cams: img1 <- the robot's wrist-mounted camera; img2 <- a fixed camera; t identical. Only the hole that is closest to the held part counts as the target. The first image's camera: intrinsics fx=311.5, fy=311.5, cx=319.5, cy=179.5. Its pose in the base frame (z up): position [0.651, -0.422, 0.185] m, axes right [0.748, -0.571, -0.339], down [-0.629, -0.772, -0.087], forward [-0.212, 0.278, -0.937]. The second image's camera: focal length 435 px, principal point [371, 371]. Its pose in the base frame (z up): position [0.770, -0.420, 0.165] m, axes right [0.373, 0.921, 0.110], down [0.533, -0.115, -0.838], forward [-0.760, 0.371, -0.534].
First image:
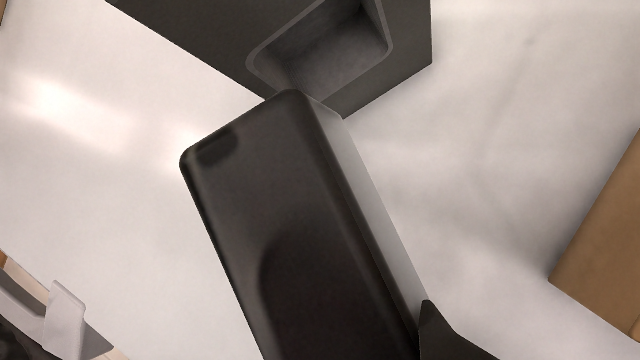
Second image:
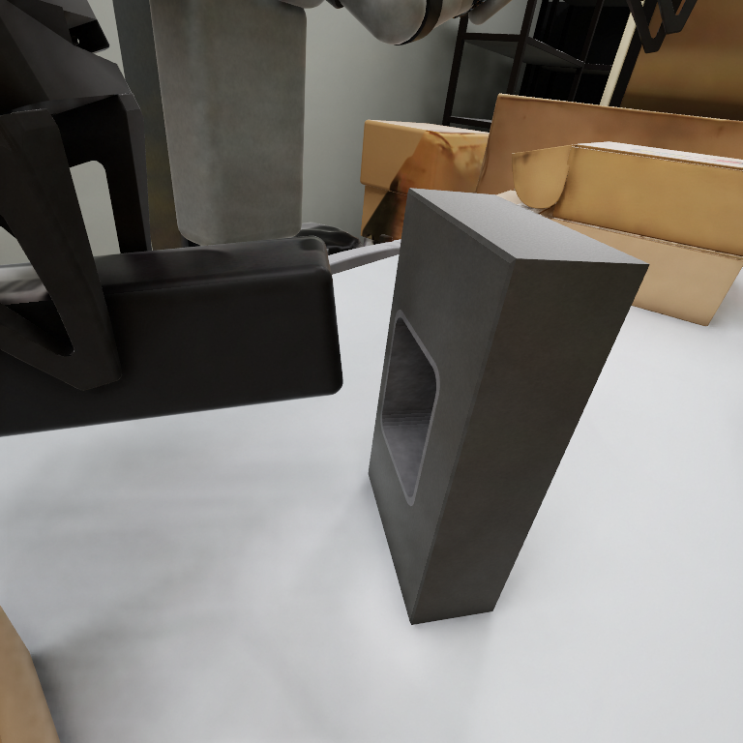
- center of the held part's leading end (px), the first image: [265, 128]
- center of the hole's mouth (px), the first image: [329, 56]
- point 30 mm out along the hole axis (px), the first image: [363, 116]
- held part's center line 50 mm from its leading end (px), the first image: [329, 262]
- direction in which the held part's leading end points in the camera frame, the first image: [-0.43, -0.90, 0.07]
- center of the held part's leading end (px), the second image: [334, 312]
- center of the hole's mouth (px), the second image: [404, 405]
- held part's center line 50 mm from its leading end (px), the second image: [201, 327]
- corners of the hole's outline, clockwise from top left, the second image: [397, 311], [439, 378], [410, 505], [380, 422]
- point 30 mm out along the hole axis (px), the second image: [323, 408]
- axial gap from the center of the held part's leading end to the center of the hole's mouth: 23.6 mm
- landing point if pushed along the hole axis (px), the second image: [393, 313]
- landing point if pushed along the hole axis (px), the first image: [240, 74]
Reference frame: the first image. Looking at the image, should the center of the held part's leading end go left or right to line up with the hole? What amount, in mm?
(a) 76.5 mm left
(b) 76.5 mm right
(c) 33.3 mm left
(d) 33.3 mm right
d
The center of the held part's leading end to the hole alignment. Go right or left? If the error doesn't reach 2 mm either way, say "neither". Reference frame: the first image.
right
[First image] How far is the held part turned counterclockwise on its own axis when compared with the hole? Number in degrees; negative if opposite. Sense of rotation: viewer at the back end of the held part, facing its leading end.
0
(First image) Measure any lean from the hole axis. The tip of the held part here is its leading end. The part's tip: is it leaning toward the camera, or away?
toward
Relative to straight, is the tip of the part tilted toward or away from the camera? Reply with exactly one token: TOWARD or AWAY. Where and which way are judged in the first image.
TOWARD
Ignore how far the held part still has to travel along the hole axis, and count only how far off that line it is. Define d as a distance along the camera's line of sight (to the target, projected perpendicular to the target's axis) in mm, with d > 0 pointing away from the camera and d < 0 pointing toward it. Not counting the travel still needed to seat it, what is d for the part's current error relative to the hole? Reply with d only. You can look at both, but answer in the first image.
-17.9
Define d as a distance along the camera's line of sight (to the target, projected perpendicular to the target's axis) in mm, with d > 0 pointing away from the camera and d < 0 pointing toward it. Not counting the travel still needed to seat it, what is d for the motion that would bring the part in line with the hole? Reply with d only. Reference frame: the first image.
17.9
